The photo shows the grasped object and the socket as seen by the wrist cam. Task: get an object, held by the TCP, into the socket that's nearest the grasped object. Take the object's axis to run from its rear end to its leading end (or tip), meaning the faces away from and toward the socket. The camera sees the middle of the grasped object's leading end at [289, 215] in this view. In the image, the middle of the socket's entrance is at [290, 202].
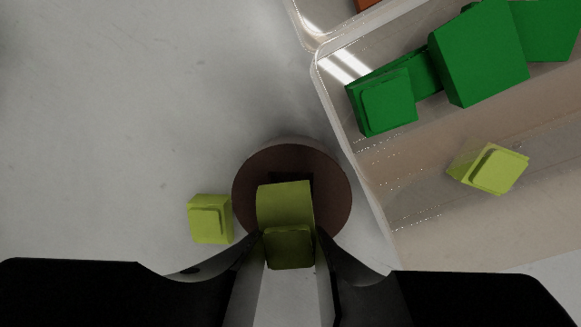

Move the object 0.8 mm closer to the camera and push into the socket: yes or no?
No. That move goes the wrong way. Twist the object 8.8° clockwise, as seen from its rear end. Shift the object 0.8 mm farther from the camera. Then guide it straight in.
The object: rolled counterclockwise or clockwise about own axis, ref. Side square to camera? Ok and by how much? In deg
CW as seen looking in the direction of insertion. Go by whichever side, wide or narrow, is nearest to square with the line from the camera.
counterclockwise, 13.9°
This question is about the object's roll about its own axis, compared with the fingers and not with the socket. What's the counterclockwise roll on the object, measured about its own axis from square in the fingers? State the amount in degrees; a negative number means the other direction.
8.0
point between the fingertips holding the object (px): [290, 222]
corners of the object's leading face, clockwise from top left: [258, 185], [309, 179], [317, 244], [271, 248]
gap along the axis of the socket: 18.6 mm
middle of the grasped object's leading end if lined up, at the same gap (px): [288, 216]
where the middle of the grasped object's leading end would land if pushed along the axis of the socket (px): [291, 201]
